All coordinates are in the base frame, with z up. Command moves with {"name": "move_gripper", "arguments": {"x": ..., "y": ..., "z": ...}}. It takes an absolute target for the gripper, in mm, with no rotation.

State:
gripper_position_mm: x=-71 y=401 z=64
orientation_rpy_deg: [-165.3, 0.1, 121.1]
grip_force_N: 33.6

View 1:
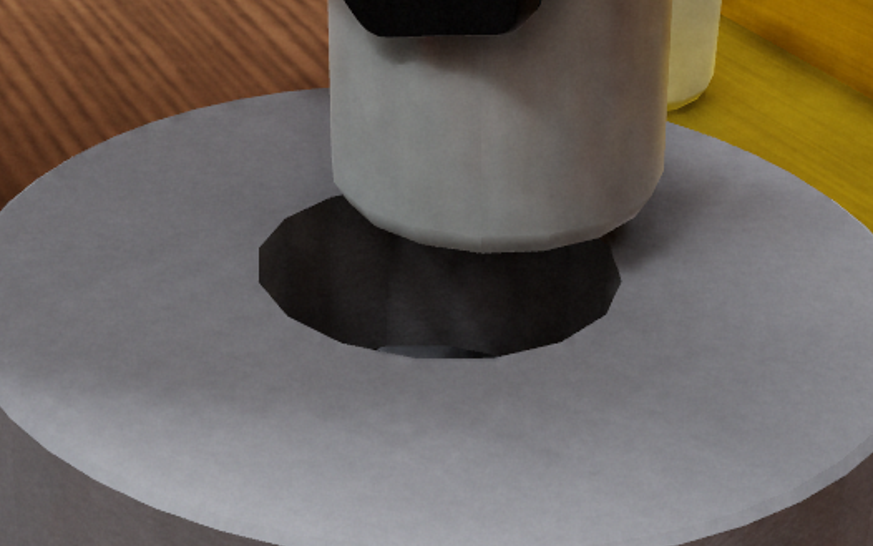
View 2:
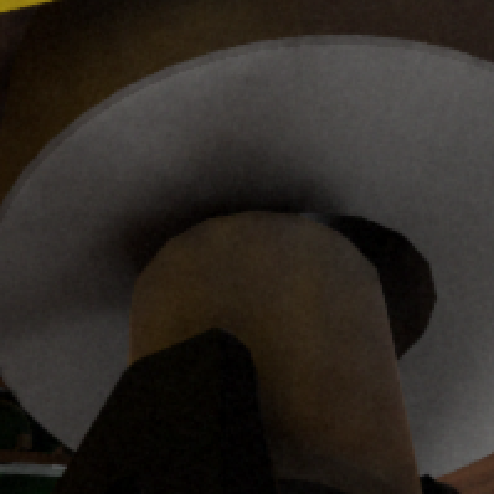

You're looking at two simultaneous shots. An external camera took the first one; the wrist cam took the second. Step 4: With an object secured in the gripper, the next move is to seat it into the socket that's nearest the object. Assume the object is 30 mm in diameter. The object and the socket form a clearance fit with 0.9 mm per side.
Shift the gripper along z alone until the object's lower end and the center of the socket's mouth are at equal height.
{"name": "move_gripper", "arguments": {"x": -71, "y": 401, "z": 60}}
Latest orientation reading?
[-165.3, 0.1, 121.1]
